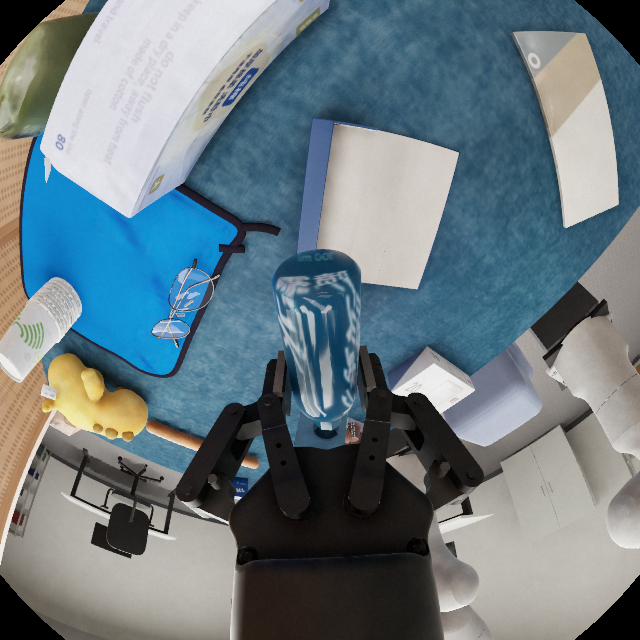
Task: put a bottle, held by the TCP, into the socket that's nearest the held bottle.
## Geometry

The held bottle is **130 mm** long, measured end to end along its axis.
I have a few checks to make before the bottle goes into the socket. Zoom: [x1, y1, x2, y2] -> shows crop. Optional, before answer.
[260, 340, 410, 490]
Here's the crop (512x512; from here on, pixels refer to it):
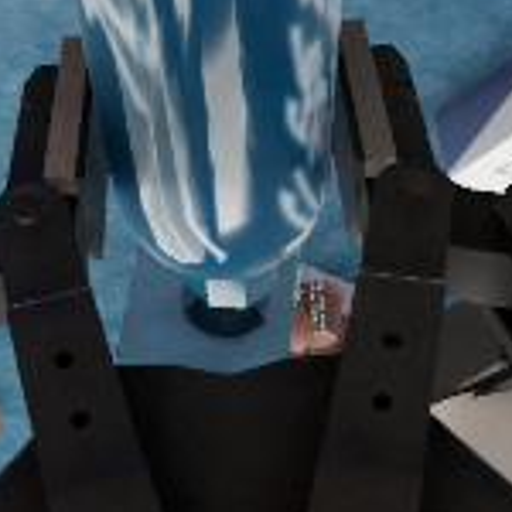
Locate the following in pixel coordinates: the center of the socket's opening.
(226, 297)
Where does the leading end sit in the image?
(232, 268)
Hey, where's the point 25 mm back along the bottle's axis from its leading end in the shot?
(227, 207)
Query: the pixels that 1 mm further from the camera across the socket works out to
3.5
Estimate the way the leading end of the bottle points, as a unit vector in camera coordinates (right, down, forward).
[0.06, 0.77, 0.63]
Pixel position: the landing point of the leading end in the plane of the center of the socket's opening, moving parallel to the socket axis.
(226, 309)
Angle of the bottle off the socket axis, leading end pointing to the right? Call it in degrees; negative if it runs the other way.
+6
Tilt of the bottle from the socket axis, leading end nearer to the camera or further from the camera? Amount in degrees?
further, 2°
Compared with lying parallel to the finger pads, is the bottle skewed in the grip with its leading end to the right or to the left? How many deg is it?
0°
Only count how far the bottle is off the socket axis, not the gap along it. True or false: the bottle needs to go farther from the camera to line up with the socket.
True
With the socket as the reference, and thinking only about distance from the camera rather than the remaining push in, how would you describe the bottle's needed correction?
Further from the camera
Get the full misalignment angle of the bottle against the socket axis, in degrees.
6°
